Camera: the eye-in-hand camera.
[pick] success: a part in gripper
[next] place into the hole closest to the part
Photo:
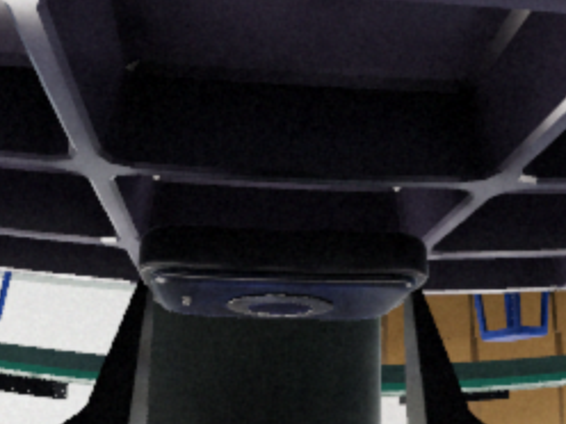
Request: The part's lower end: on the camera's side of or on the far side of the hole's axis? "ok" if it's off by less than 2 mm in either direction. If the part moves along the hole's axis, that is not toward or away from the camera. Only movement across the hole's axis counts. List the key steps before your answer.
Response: Leading end at [280, 255], hole at [284, 224]
Gap along the axis ≈ 9.5 mm
Pushed straight in, it lands at [281, 208]
Its miss has a component of 15.8 px towards the camera
Scale that way ≈ 1.29 px/mm
Offset = 15.8 / 1.29 = 12.2 mm
=> Camera's side
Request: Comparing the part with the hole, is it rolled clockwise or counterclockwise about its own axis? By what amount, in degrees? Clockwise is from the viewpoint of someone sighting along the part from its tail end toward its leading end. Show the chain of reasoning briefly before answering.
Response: Across its leading end, its midline runs from [147, 248] to [410, 257]
Matched to the hole, that would run from [147, 247] to [410, 257]
So it's rolled about 1° counterclockwise
=> 1° counterclockwise
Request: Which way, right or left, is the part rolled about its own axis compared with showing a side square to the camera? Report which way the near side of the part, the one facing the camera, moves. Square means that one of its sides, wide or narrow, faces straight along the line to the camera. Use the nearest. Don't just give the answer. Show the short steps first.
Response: Across its leading end, its midline runs from [147, 248] to [410, 257]
Square to the camera, that would run from [149, 250] to [412, 255]
So it's rolled about 4° right
=> Right
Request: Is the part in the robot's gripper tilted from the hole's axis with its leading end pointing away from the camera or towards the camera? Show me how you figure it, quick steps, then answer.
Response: If it were straight, the part would be seen about 78° from end-on
It's seen about 74° from end-on
Its tail end leans 78 - 74 = 4° towards the camera, so its leading end points away from the camera
=> Away
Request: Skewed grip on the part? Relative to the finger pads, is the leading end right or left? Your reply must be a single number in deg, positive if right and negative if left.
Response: 0
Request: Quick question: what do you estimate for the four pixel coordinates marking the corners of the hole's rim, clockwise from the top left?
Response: [106, 172], [481, 189], [407, 255], [138, 244]
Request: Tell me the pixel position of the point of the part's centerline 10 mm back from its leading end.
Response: [280, 305]
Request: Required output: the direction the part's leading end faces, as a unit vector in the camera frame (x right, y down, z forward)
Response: [0.00, -0.84, 0.55]
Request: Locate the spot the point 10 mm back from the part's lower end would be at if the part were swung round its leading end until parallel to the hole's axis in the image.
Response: [279, 306]
